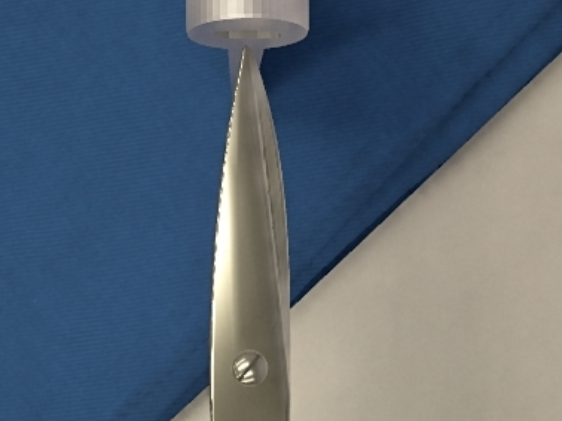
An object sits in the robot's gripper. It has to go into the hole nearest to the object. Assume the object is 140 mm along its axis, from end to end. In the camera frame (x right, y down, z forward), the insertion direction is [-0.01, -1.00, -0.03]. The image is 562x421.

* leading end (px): (247, 46)
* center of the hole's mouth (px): (247, 34)
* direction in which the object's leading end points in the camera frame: [-0.01, -1.00, 0.08]
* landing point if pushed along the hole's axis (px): (247, 34)
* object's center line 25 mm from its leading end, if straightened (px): (248, 219)
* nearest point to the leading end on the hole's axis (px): (247, 46)
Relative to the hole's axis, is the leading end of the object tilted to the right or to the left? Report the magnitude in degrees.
0.3° left
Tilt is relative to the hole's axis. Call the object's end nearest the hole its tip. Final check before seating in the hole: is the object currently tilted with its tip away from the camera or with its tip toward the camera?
It is tilted with its tip 6.1° away from the camera.
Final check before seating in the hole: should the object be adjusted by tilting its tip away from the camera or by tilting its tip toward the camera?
It should be adjusted by tilting its tip 6.1° toward the camera.
